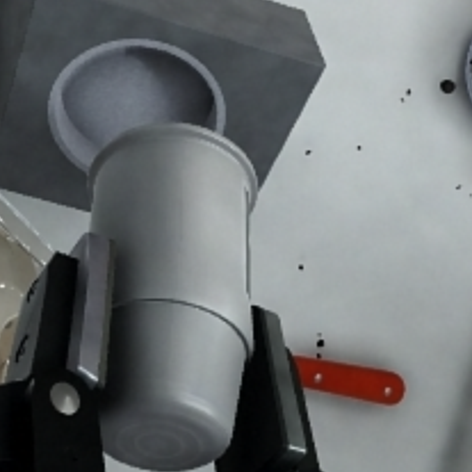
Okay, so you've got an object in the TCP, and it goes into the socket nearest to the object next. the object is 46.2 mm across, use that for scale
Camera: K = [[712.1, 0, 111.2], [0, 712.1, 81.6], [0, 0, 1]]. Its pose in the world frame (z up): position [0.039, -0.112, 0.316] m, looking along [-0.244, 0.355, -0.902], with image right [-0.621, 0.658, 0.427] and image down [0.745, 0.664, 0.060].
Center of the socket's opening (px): [136, 117]
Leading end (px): [171, 184]
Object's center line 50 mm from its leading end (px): [162, 347]
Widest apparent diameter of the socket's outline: 161 px
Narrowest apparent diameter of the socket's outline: 134 px
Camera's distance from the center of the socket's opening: 22.4 cm
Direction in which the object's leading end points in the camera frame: [0.11, -0.59, 0.80]
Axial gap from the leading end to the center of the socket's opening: 33 mm
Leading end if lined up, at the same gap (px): [132, 183]
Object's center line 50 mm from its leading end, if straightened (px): [174, 334]
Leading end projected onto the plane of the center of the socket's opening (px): [170, 118]
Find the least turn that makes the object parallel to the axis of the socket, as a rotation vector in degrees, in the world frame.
[2, -6, -2]
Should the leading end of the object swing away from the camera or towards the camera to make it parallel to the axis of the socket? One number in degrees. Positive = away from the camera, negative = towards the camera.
5.6
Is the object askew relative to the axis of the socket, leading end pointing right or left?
Right
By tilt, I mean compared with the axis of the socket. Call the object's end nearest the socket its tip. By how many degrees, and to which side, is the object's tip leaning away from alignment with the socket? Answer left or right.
2.8 degrees, right
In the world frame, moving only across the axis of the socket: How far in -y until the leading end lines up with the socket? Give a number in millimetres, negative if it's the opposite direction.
7
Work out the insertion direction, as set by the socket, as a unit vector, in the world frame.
[-0.63, 0.00, -0.78]
